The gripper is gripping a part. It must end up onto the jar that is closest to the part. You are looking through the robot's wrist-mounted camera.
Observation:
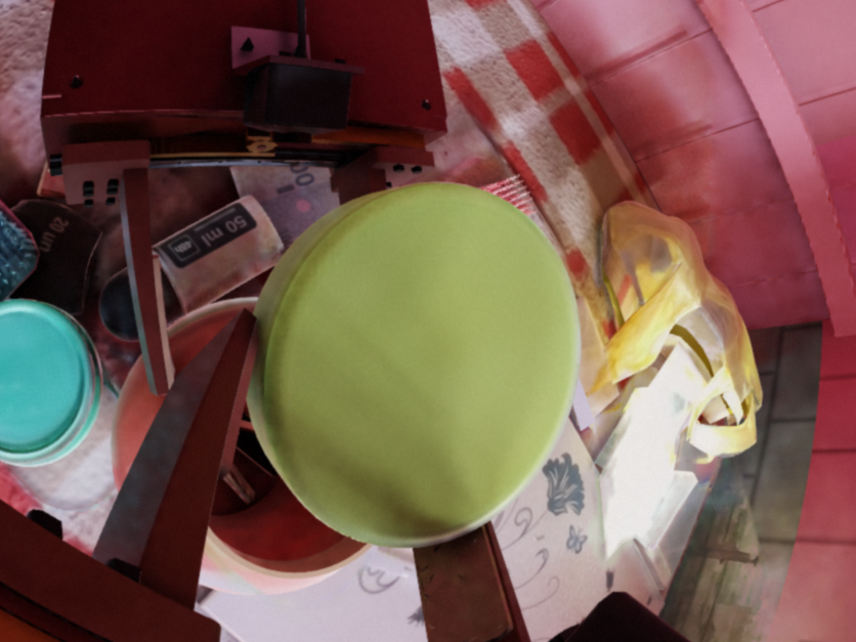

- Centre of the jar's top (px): (305, 458)
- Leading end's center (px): (416, 363)
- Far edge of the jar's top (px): (410, 455)
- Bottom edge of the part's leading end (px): (393, 521)
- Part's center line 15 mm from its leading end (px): (451, 376)
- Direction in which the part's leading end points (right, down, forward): [-0.50, -0.19, 0.85]
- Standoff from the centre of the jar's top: 46 mm
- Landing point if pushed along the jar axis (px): (334, 376)
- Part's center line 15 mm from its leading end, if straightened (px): (455, 358)
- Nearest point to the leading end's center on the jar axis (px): (382, 473)

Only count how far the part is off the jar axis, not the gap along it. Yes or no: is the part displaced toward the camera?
No

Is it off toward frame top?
Yes

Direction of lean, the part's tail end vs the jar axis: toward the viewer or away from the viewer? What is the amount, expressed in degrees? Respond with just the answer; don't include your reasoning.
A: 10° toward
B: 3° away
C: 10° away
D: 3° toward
D

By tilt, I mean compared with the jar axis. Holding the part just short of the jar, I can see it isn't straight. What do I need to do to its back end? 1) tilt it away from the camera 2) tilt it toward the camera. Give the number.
1

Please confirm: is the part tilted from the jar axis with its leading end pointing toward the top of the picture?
Yes
